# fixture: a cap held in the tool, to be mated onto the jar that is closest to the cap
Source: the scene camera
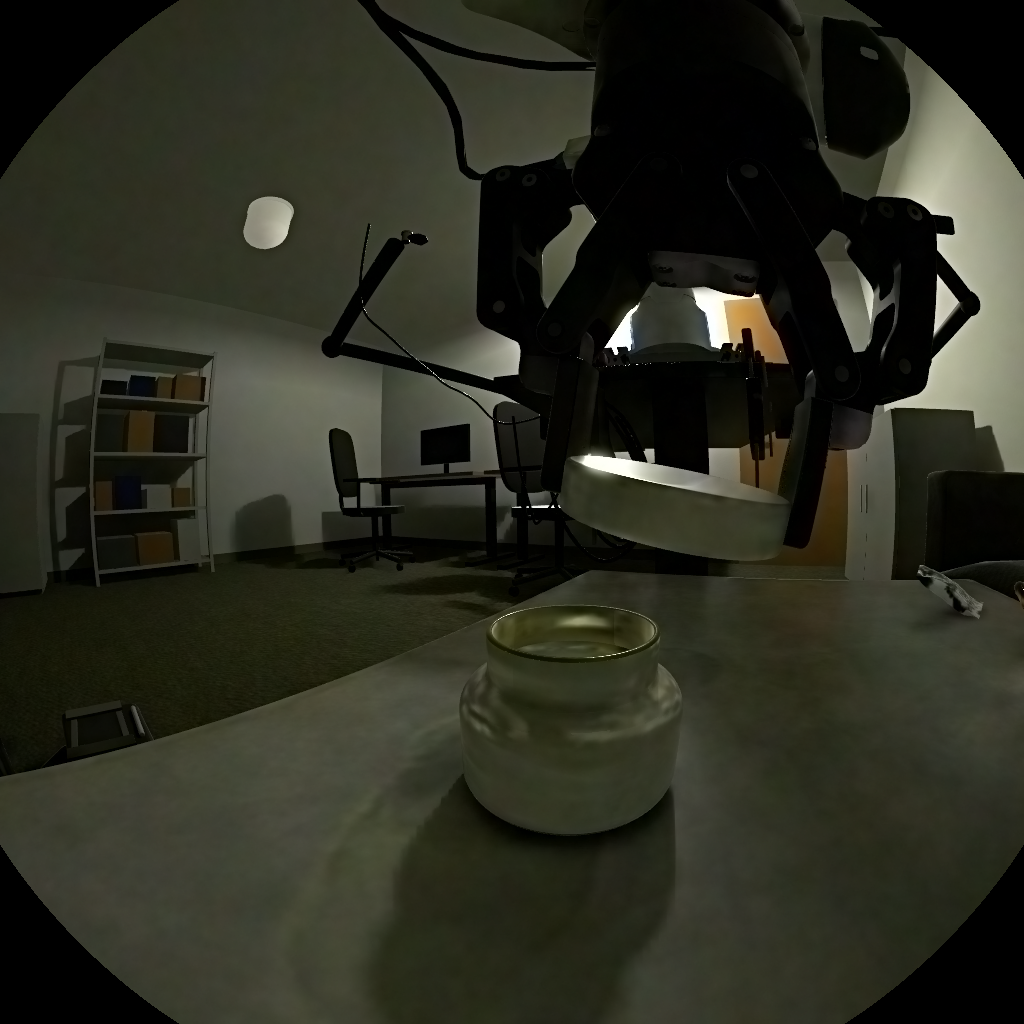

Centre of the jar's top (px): [573, 626]
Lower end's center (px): [671, 521]
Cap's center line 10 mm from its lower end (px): [678, 486]
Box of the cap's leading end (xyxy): [559, 495, 780, 560]
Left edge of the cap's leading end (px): [559, 501]
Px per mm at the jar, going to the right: 2.9
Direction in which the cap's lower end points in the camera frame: [-0.13, 0.97, 0.23]
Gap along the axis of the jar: 37 mm
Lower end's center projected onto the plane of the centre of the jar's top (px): [665, 647]
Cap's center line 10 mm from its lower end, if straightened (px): [670, 485]
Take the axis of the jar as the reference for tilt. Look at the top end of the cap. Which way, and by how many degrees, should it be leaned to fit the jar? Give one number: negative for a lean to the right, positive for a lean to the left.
+11°
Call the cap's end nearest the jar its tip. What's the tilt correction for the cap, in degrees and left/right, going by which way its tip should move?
11° right
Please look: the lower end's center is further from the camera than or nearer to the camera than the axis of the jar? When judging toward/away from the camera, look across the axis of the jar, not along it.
Nearer
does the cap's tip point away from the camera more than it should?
yes
